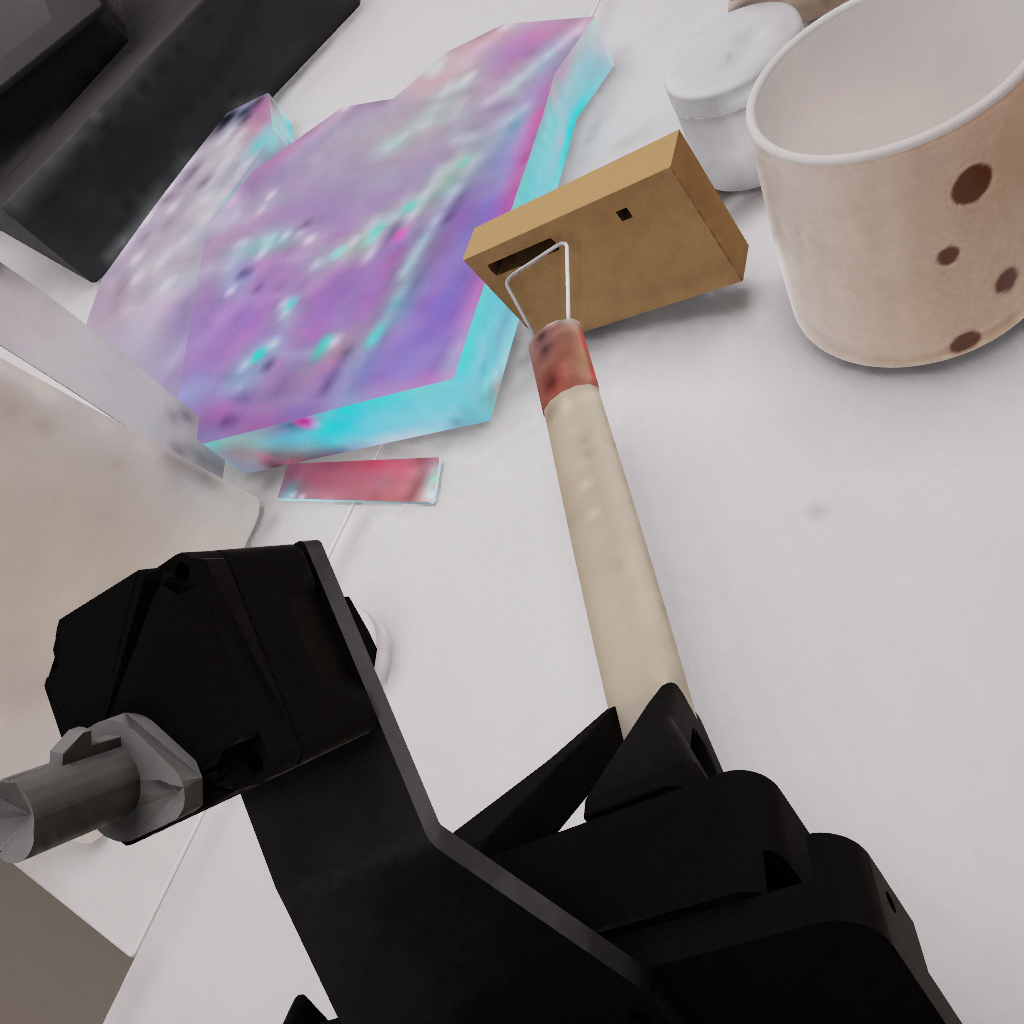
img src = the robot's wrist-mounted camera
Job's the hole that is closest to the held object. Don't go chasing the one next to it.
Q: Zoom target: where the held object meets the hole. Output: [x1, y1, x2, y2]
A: [300, 140, 650, 490]
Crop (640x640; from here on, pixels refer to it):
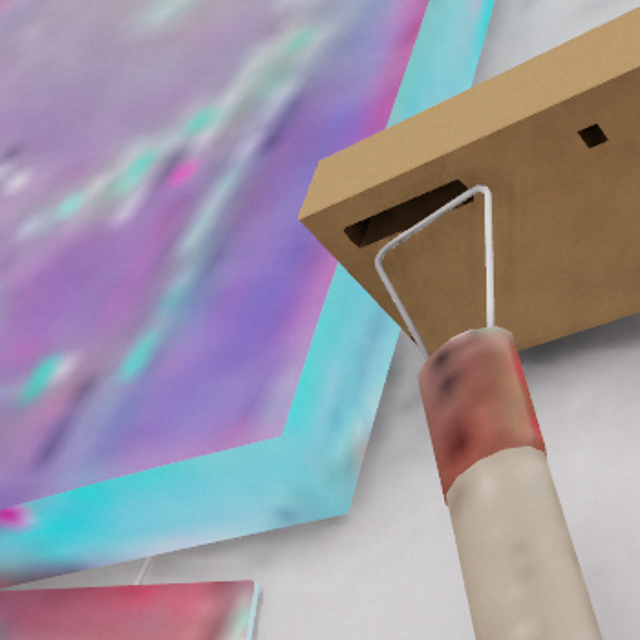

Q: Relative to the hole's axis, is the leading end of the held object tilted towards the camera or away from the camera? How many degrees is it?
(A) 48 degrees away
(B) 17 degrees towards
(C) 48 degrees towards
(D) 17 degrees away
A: D

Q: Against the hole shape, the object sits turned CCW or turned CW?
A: CW

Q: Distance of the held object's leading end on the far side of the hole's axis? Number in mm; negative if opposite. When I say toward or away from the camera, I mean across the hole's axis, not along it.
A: -8.3

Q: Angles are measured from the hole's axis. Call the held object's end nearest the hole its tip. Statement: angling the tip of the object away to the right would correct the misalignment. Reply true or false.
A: true

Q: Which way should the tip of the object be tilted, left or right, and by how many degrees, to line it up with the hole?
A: Right, 18 degrees
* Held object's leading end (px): (428, 217)
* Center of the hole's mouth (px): (406, 215)
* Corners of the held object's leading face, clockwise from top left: (378, 247), (477, 181), (480, 186), (381, 252)
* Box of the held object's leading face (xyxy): [378, 181, 480, 252]
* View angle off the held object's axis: 34 degrees
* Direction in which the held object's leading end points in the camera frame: [-0.13, -0.77, 0.62]
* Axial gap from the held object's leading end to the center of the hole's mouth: 6.2 mm
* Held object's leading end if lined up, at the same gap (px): (400, 234)
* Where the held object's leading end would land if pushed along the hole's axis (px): (435, 198)
